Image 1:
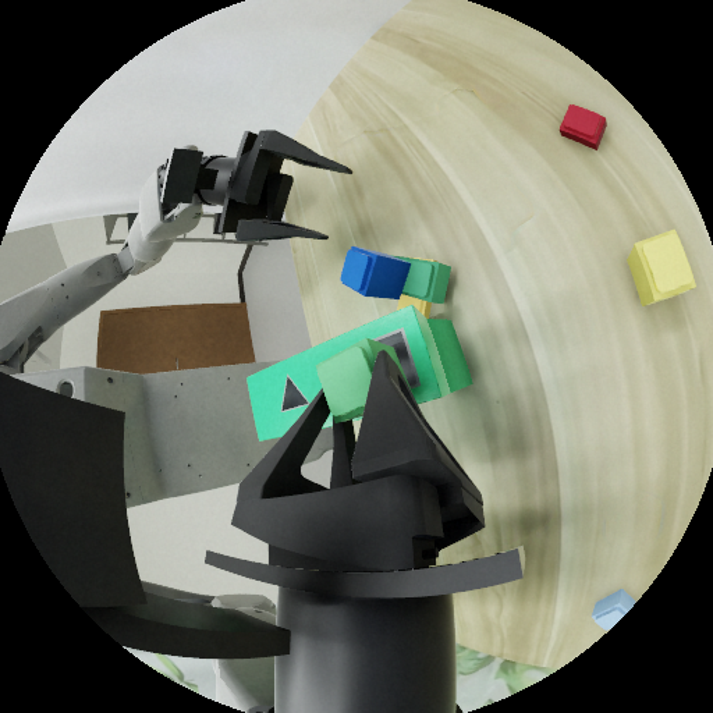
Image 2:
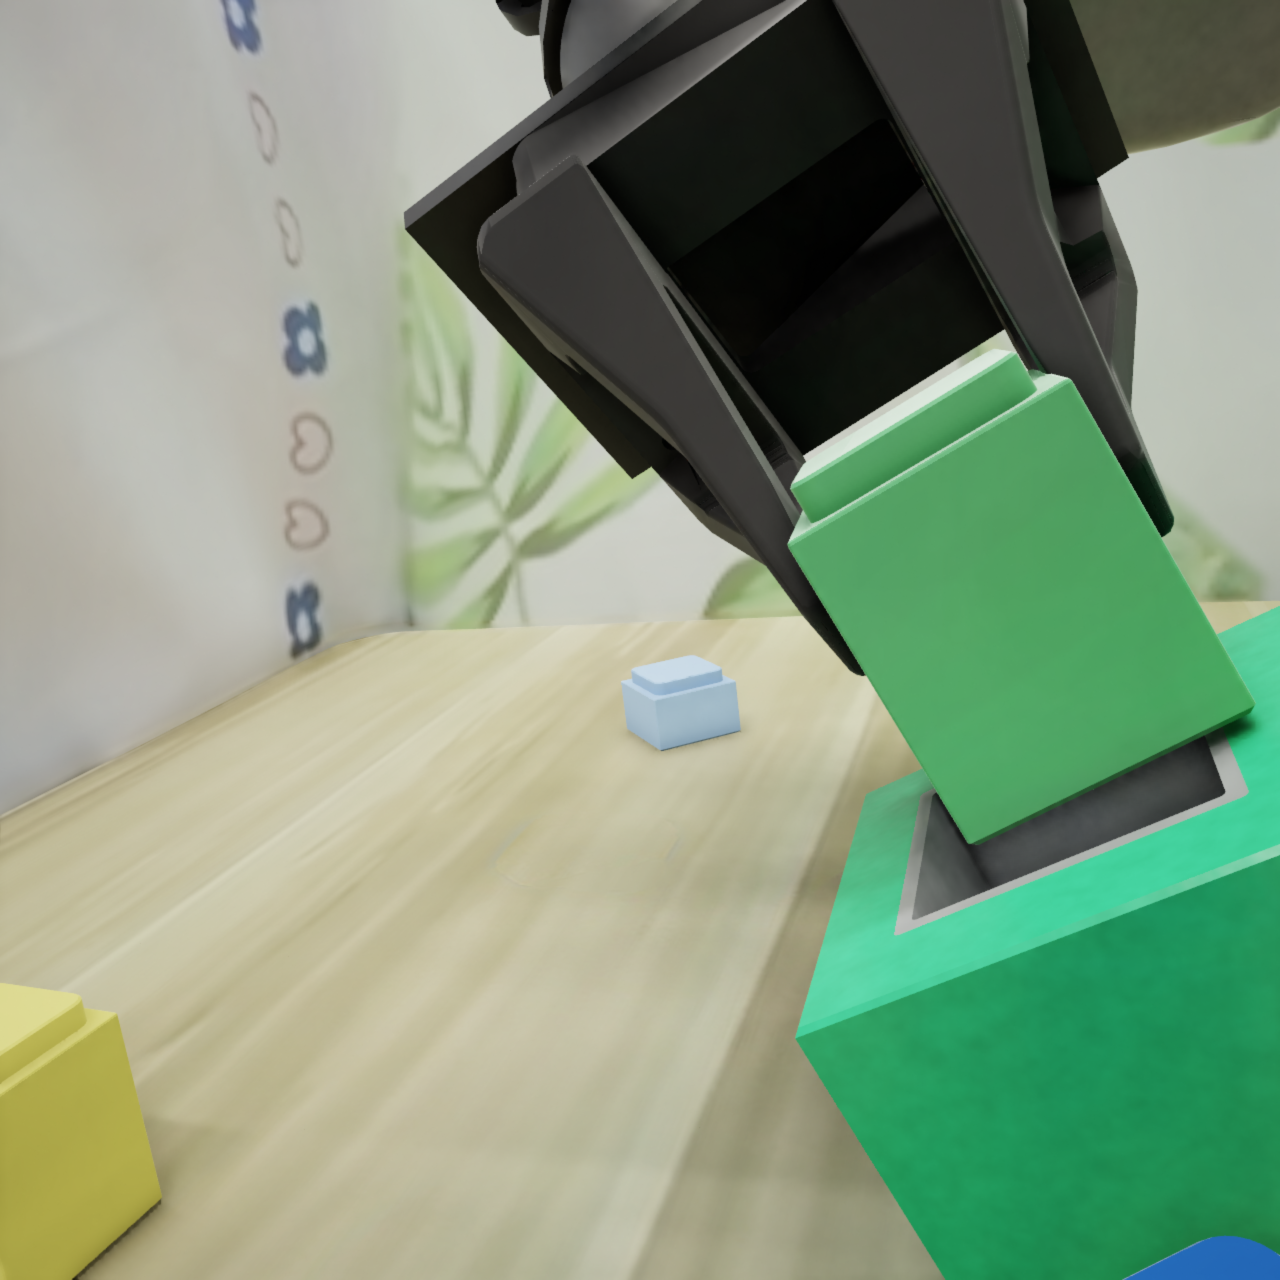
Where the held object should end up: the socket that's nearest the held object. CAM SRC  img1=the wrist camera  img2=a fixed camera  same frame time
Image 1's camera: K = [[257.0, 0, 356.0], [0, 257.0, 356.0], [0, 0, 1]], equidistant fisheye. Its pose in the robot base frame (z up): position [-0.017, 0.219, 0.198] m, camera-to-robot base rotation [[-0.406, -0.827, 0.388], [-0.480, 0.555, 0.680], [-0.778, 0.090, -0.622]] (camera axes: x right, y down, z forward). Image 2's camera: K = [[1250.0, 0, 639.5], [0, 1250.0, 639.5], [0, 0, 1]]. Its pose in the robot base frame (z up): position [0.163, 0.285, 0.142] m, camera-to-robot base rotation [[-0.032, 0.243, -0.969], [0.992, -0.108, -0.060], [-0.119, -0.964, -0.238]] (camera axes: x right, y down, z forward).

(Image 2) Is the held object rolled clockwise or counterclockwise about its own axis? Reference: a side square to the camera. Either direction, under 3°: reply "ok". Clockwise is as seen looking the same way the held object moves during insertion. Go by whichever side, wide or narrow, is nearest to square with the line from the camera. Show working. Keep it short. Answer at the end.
Across its leading end, its midline runs from (962,798) to (1220,669)
Square to the camera, that would run from (963,799) to (1219,669)
So it's rolled about 1° clockwise
=> ok
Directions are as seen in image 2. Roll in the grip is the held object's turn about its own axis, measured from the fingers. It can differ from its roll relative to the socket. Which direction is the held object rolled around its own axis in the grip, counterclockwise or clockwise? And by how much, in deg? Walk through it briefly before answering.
Across its leading end, its midline runs from (962,798) to (1220,669)
Square in the fingers, that would run from (962,797) to (1220,670)
So it's rolled about 0°
=> 0°
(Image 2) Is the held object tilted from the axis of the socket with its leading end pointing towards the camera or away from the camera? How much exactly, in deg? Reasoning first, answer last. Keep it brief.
Leading end at (1087,736)
30 mm back along its center line: (956,513)
If it were straight, that would be at (958,511)
The difference has a component of 0.1 px towards the camera
At about 1.31 px/mm, that's 0.1 / 1.31 = 0.1 mm
Its back end leans asin(0.1 / 30) = 0° that way
=> 0°
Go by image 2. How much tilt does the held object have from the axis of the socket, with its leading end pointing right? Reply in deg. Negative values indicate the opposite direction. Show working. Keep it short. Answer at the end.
Leading end at (1087,736)
30 mm back along its center line: (956,513)
If it were straight, that would be at (958,511)
The difference has a component of 2.8 px left
At about 9.22 px/mm, that's 2.8 / 9.22 = 0.3 mm
Its back end leans asin(0.3 / 30) = 1° that way, so its leading end points right
=> 1
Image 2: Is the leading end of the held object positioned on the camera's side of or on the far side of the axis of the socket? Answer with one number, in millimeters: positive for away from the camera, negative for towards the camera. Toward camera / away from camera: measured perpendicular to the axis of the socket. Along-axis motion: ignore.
8.0
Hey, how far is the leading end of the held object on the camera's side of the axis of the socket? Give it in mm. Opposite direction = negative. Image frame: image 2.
-8.0
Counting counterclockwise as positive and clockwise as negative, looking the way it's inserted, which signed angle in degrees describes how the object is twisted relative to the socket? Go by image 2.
7°
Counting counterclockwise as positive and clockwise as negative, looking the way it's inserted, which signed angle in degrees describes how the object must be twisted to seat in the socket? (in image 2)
-7°
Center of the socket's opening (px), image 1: (384,365)
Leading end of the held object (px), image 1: (380,381)
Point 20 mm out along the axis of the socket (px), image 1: (371,363)
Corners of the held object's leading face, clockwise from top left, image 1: (350,368), (393,346), (413,395), (368,414)
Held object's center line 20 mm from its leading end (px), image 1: (366,381)
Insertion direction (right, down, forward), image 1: [0.47, 0.08, 0.88]
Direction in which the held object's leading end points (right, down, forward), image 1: [0.46, 0.08, 0.88]
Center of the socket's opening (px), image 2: (1056,794)
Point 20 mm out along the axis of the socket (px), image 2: (967,640)
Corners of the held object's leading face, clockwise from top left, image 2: (955,754), (1187,636), (1261,711), (971,851)
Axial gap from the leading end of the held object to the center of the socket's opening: 1.5 mm
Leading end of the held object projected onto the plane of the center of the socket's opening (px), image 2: (1093,747)
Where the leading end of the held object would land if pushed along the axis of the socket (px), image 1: (381,381)
